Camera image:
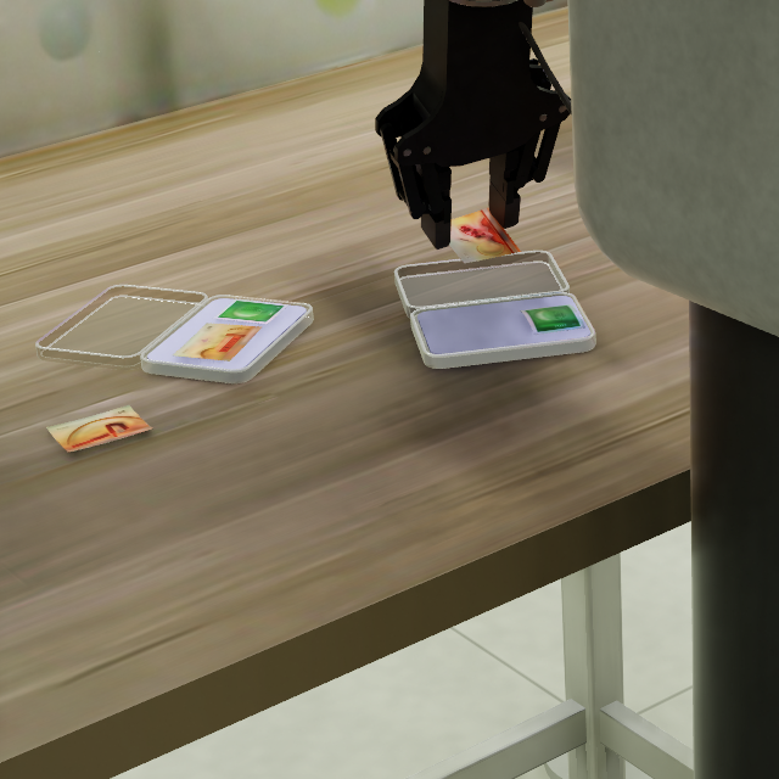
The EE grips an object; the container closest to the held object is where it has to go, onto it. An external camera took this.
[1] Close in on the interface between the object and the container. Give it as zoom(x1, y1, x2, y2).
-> zoom(330, 90, 710, 470)
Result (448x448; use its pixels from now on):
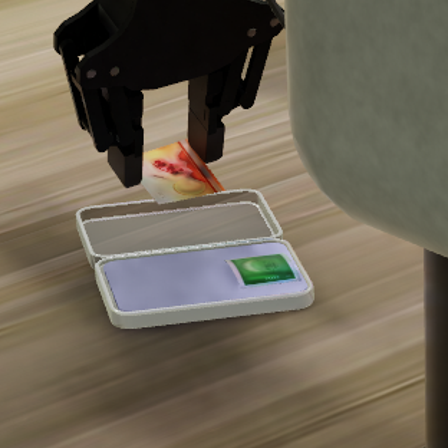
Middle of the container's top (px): (189, 249)
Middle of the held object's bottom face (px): (173, 174)
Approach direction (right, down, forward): [0.07, 0.90, 0.43]
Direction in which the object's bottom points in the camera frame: [0.05, 0.79, 0.62]
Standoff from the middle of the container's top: 28.3 mm
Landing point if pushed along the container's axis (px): (176, 237)
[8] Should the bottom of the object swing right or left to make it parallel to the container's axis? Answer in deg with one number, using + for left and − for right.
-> -1
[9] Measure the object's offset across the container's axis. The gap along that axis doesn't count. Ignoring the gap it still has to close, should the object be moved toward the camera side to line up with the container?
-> Yes
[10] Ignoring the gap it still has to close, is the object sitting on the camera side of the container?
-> No
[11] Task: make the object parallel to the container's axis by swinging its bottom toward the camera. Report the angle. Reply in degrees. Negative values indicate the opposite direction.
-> +13
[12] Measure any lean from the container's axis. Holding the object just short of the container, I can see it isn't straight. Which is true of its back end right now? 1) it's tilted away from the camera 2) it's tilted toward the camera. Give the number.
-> 2
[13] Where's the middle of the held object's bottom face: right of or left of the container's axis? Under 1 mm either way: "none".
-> Left
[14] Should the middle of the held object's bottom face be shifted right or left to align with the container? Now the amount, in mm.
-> Right, 5.1 mm
